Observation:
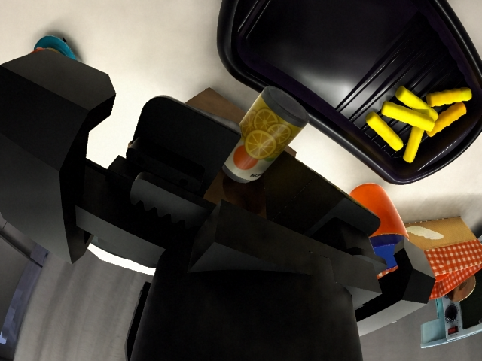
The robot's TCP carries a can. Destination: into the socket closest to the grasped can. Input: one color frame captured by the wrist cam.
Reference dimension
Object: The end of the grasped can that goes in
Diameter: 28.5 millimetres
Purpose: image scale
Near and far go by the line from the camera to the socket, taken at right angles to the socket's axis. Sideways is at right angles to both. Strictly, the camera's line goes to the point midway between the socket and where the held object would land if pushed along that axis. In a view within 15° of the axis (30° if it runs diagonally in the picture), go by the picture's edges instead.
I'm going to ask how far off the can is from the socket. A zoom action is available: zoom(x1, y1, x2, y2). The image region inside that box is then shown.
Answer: zoom(130, 50, 330, 250)
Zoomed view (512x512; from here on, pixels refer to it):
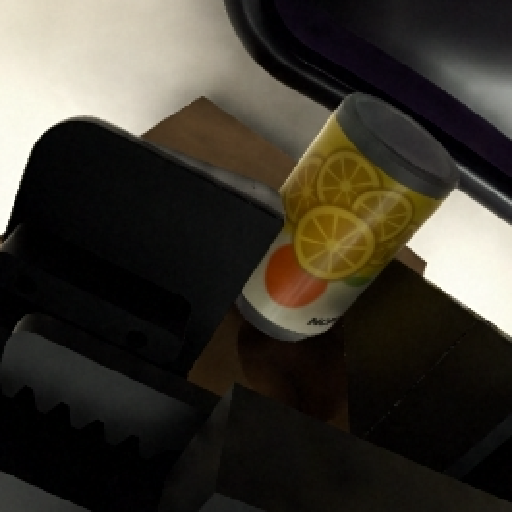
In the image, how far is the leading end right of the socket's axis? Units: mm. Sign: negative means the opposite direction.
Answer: -14.1
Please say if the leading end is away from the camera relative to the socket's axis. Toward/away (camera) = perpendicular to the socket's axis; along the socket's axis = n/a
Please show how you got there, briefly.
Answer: Leading end at (273,302), socket at (298,360)
Gap along the axis ≈ 7.2 mm
Pushed straight in, it lands at (260,319)
Its miss has a component of 5.0 px away from the camera
Scale that way ≈ 2.82 px/mm
Offset = 5.0 / 2.82 = 1.8 mm
Answer: Yes
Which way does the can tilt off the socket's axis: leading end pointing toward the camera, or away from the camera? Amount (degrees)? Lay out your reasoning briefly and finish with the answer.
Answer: If it were straight, the can would be seen about 48° from end-on
It's seen about 53° from end-on
Its tail end leans 53 - 48 = 5° away from the camera, so its leading end points toward the camera
Answer: Toward, 5 deg
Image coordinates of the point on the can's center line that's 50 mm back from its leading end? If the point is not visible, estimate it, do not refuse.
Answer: (398,146)
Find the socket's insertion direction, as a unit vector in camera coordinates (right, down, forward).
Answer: [-0.48, 0.53, 0.70]
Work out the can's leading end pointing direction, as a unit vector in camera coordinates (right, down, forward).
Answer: [-0.50, 0.59, 0.63]
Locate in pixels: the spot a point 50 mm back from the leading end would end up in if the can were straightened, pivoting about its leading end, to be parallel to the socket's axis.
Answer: (397,155)
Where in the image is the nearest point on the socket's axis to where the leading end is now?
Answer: (313,345)
